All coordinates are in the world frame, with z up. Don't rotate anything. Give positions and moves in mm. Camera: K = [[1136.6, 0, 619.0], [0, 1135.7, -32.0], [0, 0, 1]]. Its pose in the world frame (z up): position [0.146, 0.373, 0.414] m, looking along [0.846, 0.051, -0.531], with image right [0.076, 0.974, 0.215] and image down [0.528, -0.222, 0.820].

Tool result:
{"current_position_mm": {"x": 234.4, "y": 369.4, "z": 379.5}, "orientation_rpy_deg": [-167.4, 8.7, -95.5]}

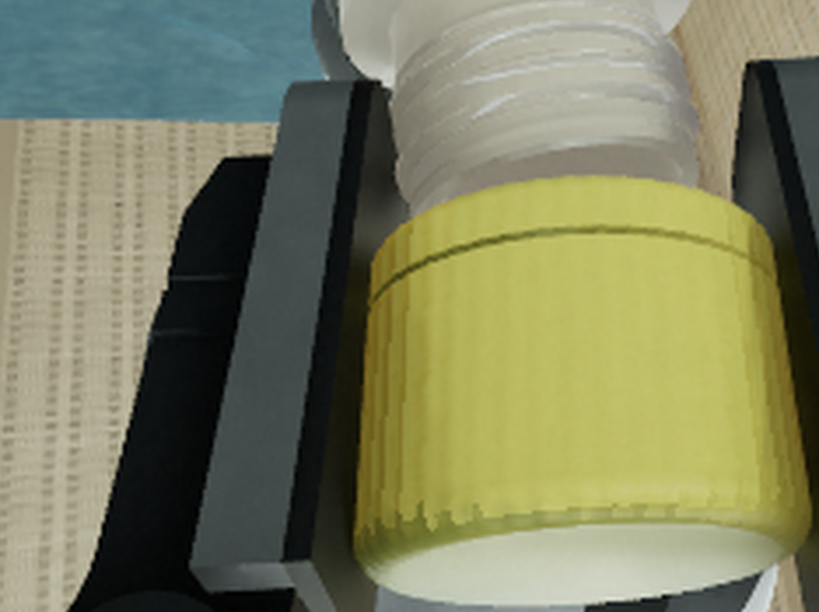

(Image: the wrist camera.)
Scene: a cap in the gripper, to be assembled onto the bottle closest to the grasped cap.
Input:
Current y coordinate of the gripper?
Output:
369.4 mm
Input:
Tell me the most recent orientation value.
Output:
[-167.4, 8.7, -95.5]
